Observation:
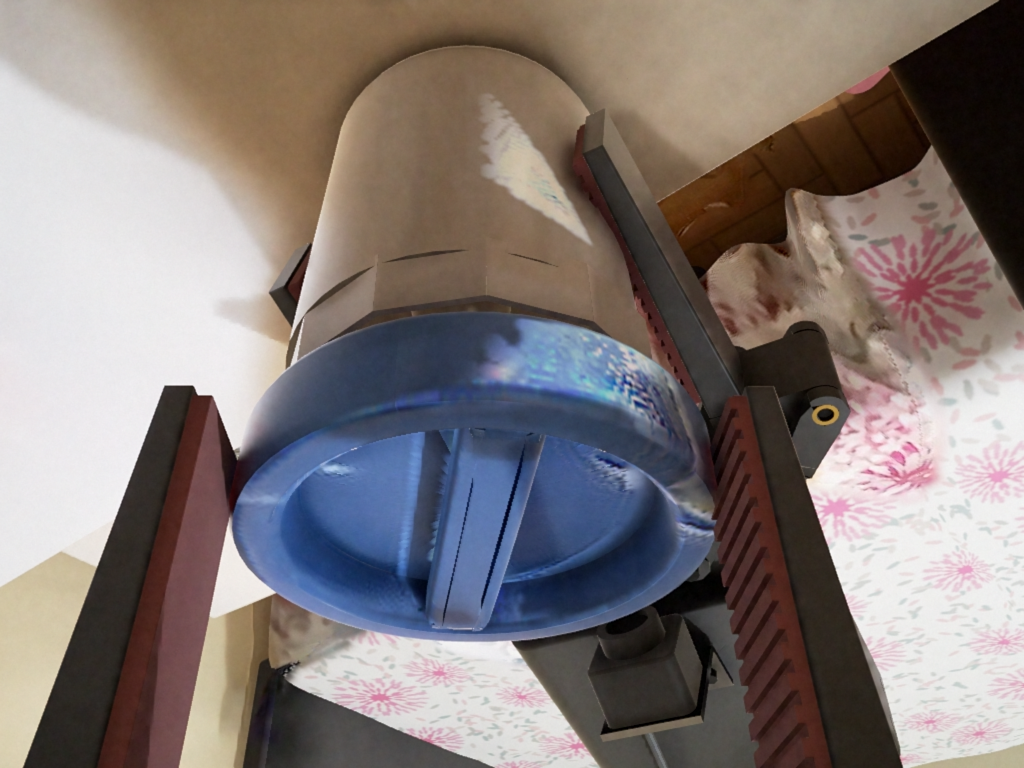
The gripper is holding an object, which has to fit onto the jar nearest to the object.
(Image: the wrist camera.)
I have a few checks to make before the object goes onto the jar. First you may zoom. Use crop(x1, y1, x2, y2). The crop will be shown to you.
crop(290, 130, 920, 760)
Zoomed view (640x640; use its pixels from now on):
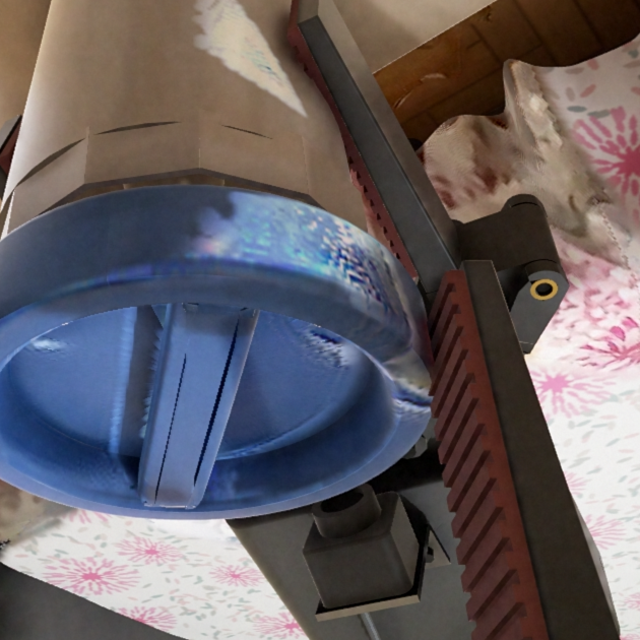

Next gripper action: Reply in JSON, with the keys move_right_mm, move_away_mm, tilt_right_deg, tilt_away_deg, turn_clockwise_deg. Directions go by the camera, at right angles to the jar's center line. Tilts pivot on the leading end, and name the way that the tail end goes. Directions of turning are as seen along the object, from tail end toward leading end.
{"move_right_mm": -1.2, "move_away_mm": 5.4, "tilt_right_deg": 0, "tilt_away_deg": -1, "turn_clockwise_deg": 0}

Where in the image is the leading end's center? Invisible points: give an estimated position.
(191, 341)

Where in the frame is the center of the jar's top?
(185, 307)

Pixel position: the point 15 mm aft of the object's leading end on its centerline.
(191, 411)

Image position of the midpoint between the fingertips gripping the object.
(186, 251)

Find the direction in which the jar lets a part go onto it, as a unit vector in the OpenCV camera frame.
[-0.03, -0.76, 0.65]

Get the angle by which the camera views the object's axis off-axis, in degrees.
56°

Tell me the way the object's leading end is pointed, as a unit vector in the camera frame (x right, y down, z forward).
[-0.02, -0.78, 0.63]

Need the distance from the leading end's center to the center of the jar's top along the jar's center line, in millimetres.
12 mm

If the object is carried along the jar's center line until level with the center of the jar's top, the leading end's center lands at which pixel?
(191, 290)
